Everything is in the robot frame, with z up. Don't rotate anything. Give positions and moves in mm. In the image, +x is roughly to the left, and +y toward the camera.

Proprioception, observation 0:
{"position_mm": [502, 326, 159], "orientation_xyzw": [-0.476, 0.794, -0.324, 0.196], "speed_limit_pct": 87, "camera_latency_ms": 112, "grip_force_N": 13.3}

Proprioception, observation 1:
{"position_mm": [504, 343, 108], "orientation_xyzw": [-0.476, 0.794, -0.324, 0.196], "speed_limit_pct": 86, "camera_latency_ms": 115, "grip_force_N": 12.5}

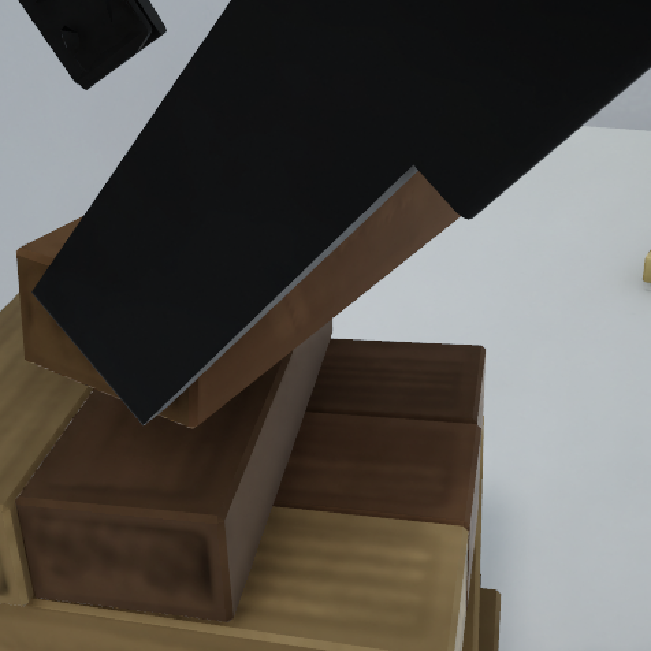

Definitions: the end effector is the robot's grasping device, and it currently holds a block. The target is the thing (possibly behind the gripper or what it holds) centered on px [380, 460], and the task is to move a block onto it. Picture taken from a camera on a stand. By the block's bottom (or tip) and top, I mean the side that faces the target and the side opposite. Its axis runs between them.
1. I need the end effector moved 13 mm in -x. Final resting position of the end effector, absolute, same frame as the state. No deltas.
[491, 343, 108]

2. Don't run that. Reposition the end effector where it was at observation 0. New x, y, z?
[502, 326, 159]

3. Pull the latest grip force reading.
12.5 N
